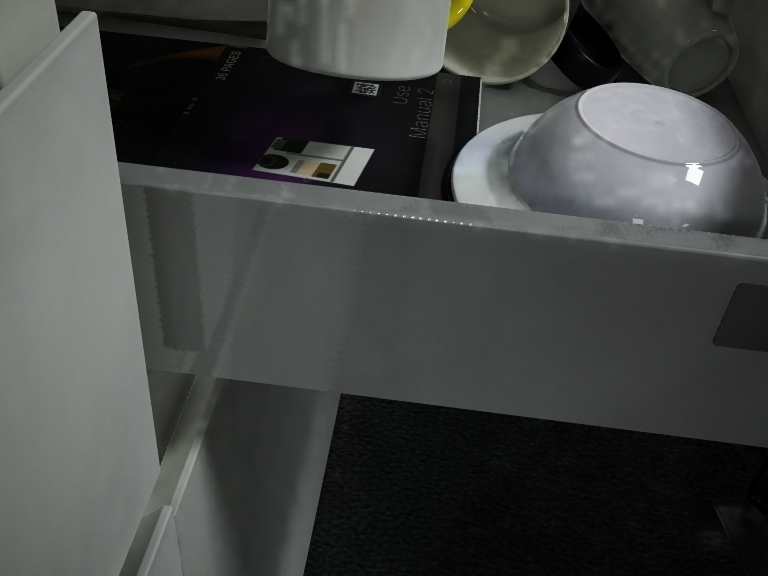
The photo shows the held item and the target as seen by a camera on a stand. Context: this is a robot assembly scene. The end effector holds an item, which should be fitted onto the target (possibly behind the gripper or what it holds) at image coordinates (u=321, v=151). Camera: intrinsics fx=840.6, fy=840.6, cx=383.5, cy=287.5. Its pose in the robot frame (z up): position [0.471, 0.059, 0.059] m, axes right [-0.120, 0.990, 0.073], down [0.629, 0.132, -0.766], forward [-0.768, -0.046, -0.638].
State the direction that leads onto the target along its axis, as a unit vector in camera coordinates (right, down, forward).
[-0.07, 0.77, 0.64]

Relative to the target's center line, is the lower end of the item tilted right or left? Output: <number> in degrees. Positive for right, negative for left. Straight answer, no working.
-2

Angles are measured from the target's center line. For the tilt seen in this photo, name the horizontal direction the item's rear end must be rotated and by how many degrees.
Left, 2°

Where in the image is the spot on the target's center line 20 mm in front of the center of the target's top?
(322, 115)

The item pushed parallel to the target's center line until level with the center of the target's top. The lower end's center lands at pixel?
(349, 152)

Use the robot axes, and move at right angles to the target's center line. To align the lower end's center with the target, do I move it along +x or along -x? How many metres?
+x, 0.0027 m

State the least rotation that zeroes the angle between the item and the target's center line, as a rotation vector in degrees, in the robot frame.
[1, 12, 0]

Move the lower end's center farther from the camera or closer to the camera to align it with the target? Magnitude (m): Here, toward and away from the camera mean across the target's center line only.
Closer, 0.0008 m

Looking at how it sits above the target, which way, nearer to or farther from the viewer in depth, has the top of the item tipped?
Away from the viewer

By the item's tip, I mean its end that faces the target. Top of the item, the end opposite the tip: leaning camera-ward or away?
Away

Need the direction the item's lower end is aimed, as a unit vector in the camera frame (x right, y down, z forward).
[-0.11, 0.88, 0.46]

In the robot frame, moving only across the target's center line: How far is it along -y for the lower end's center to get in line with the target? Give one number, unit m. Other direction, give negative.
0.0133

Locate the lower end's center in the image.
(354, 58)

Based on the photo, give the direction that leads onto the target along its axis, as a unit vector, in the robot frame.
[0.00, 0.00, -1.00]

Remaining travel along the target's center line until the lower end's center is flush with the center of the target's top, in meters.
0.0490 m

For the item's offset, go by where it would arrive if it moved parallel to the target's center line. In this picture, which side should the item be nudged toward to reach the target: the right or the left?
It should be nudged toward the left.

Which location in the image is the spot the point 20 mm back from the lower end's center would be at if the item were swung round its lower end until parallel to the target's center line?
(356, 15)

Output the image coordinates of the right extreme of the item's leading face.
(441, 67)
